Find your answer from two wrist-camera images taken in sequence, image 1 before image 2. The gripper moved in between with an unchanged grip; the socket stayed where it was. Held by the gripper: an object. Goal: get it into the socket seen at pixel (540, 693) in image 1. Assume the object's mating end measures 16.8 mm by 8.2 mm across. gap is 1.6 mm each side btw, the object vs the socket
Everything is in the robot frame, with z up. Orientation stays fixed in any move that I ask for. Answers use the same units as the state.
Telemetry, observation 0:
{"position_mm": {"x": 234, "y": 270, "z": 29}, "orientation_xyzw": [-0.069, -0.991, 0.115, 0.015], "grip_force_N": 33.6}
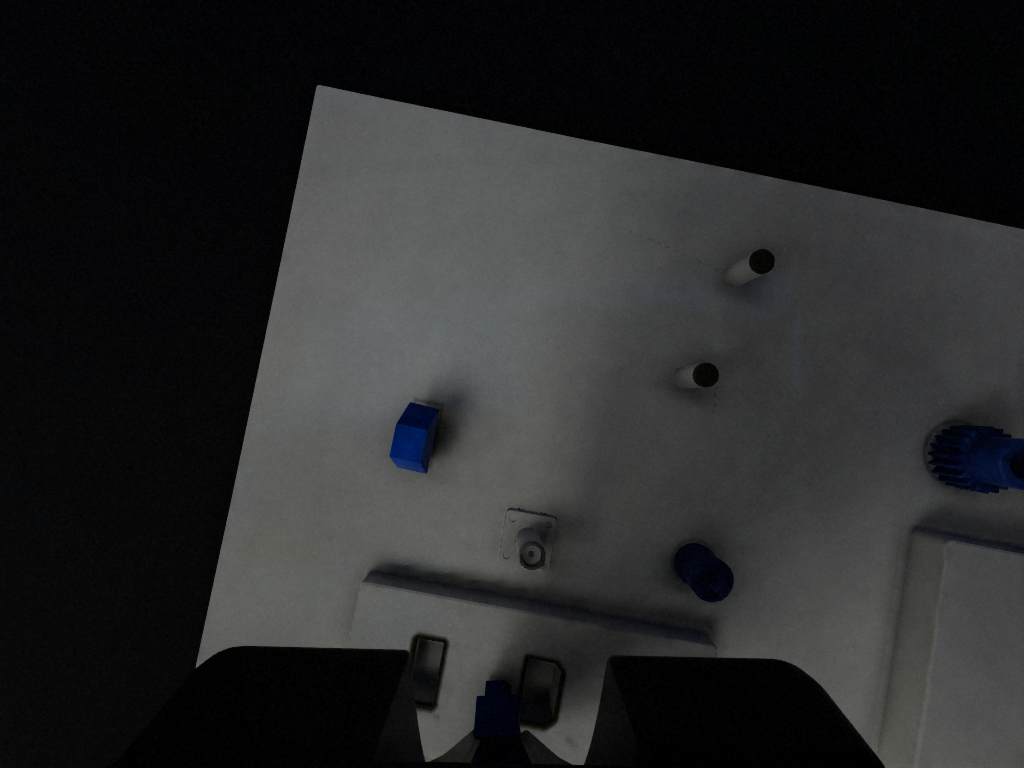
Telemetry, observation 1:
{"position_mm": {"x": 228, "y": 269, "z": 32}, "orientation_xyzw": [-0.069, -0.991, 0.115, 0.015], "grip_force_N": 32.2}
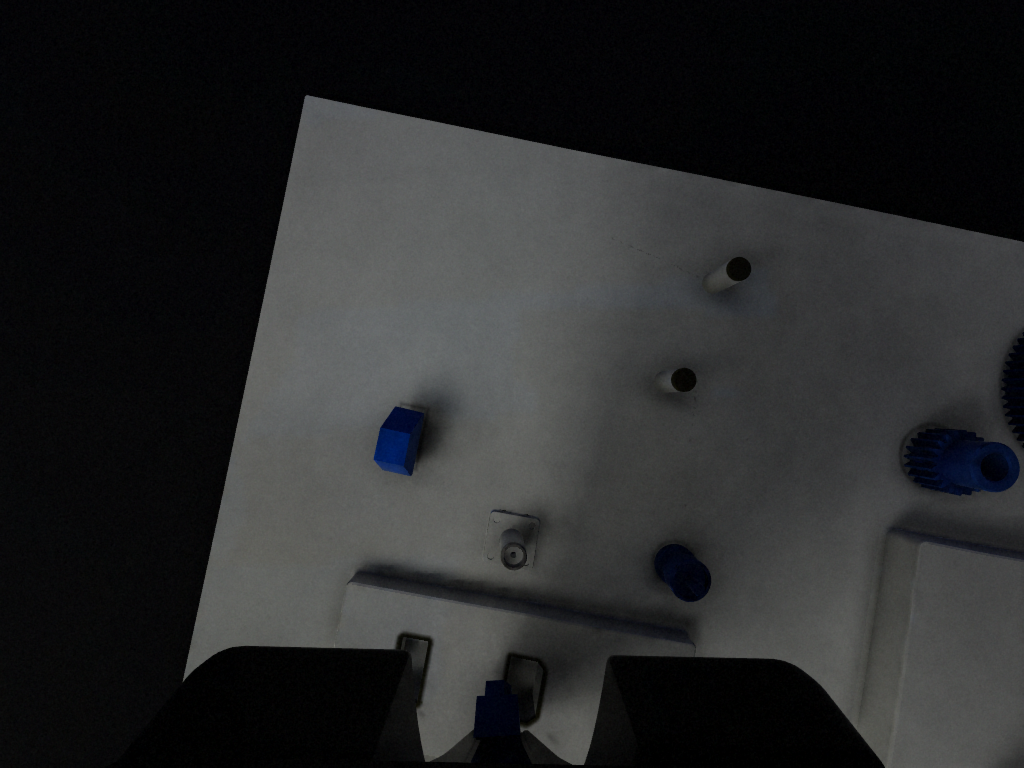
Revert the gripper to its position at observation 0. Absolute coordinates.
{"x": 234, "y": 270, "z": 29}

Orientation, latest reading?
[-0.069, -0.991, 0.115, 0.015]
